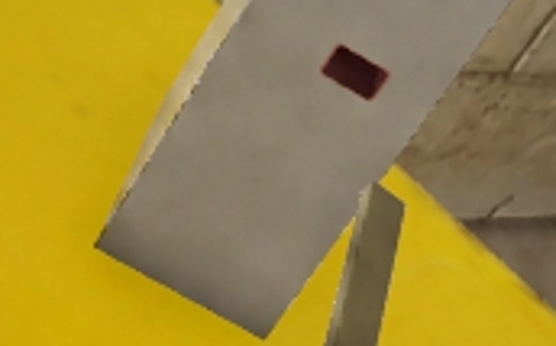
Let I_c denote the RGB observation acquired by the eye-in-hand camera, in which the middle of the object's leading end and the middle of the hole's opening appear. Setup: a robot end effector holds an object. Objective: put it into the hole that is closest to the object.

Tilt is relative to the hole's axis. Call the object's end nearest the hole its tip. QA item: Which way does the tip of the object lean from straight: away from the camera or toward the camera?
The tip leans 5° toward the camera.
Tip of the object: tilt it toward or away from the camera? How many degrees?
Away, 5°
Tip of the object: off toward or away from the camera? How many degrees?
Toward, 5°
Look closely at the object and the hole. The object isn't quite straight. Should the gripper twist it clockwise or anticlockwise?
anticlockwise
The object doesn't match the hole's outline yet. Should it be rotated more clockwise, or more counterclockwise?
It should be rotated more counterclockwise.
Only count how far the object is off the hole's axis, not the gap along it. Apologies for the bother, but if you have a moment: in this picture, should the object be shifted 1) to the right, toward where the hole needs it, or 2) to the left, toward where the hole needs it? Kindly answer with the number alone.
2
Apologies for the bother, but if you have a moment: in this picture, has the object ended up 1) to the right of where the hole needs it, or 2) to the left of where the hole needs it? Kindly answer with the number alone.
1
